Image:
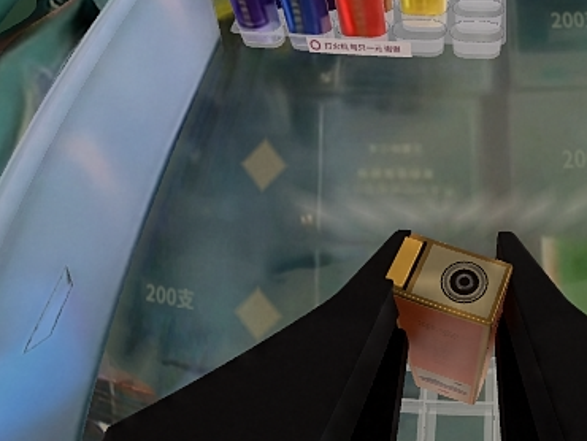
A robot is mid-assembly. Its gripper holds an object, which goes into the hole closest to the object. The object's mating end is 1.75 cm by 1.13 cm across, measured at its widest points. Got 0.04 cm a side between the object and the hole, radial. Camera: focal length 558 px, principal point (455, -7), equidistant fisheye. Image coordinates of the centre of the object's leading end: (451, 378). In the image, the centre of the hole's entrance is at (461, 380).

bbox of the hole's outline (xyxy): [427, 358, 493, 401]
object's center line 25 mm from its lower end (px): (451, 359)
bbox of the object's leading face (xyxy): [414, 351, 487, 406]
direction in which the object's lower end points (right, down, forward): [0.00, 0.78, 0.63]
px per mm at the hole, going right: 3.6

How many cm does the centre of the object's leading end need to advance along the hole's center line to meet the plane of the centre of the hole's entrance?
Hard to tell when looking along the axis: about 0.00 to 0.70 cm. A look from the side would settle it.
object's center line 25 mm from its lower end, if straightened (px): (449, 357)
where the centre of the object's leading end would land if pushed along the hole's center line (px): (451, 379)

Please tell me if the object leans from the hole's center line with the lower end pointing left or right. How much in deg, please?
left, 1.0°

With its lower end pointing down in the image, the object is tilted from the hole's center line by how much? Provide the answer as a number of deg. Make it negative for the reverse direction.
-1.3

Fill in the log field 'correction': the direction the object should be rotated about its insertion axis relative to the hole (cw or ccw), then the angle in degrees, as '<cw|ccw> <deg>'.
ccw 19.0

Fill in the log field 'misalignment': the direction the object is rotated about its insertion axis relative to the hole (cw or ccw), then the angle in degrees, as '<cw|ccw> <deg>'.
cw 19.0

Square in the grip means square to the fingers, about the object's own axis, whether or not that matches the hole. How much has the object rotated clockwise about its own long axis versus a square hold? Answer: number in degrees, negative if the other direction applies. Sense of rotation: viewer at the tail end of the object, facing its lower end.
18.8

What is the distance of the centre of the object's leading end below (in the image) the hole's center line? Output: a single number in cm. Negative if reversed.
-0.03
